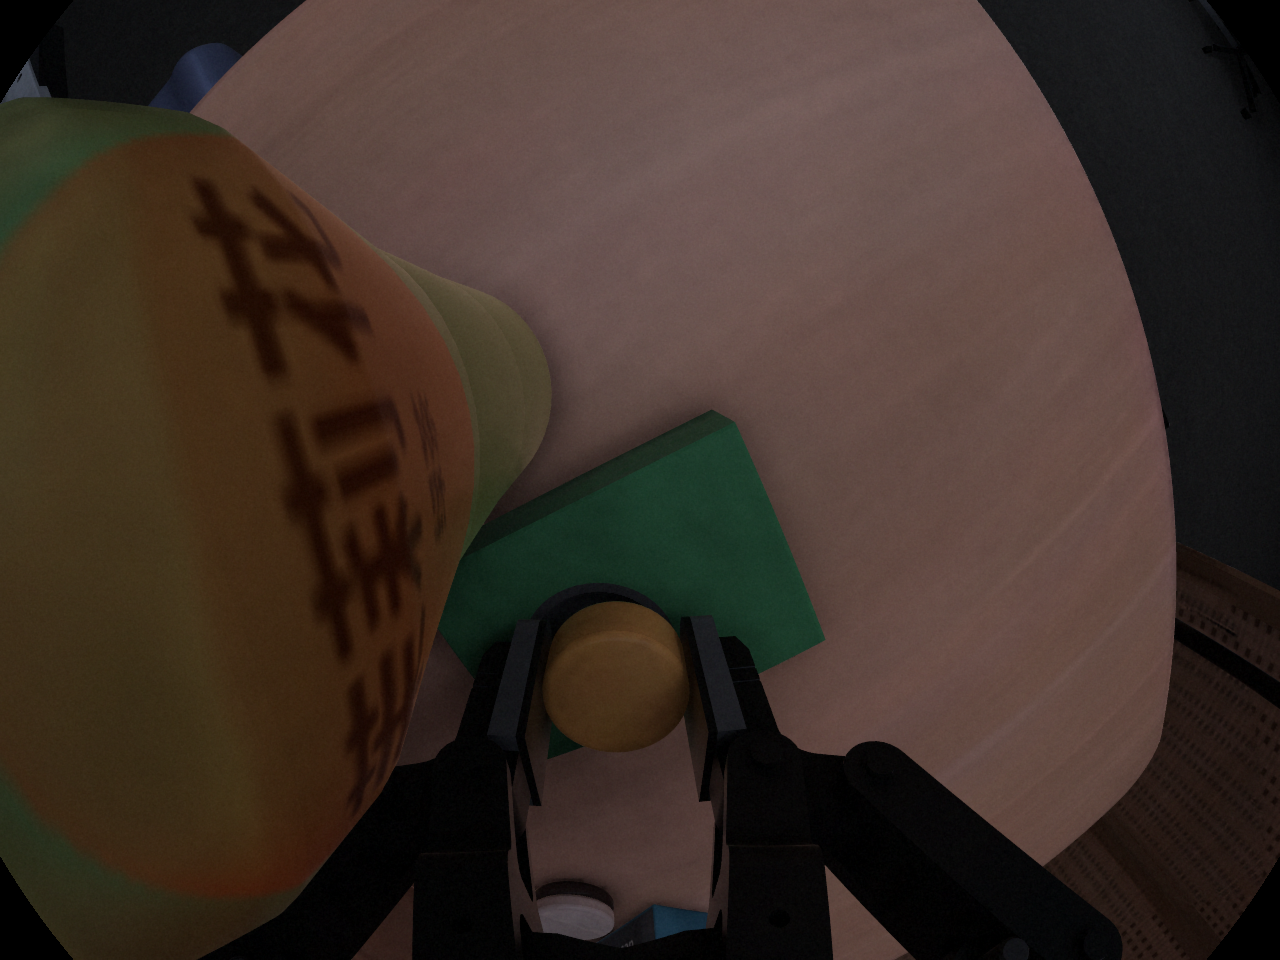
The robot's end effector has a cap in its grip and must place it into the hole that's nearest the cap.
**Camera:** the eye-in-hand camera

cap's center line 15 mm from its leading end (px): (616, 695)
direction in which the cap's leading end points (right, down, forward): [-0.04, -0.16, 0.99]

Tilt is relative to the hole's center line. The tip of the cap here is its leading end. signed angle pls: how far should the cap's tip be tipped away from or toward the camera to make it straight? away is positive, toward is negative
-5°

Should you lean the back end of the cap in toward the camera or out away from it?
away
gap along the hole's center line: 16 mm
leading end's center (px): (616, 660)
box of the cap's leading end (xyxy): [549, 599, 683, 714]

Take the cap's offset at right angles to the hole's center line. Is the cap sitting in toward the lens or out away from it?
in

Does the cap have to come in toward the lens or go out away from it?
out
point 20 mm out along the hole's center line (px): (598, 697)
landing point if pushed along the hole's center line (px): (615, 625)
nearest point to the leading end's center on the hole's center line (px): (598, 687)
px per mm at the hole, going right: 3.8
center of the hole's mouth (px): (600, 651)
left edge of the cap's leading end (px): (549, 658)
